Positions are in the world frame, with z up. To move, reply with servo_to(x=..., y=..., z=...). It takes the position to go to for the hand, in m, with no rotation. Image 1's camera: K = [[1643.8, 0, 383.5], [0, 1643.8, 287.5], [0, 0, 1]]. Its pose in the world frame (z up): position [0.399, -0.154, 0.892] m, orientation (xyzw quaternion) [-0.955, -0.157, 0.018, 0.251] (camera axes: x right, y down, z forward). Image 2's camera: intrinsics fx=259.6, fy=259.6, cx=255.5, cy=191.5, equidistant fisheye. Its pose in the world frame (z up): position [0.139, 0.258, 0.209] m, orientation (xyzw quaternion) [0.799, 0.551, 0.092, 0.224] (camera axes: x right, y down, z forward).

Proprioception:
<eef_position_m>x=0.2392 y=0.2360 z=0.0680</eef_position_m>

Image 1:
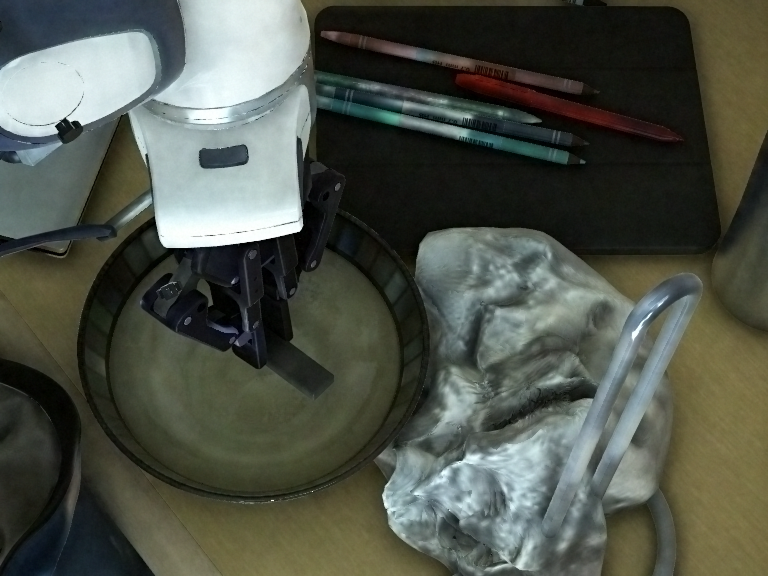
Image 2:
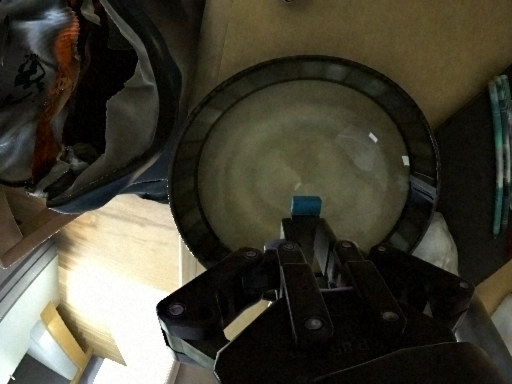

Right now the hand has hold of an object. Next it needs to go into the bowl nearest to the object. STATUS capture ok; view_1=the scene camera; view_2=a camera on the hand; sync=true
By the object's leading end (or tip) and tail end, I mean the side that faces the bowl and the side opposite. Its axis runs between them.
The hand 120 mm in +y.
servo_to(x=0.2392, y=0.3560, z=0.0680)
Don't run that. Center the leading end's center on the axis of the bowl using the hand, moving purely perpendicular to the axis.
servo_to(x=0.2217, y=0.2472, z=0.0680)
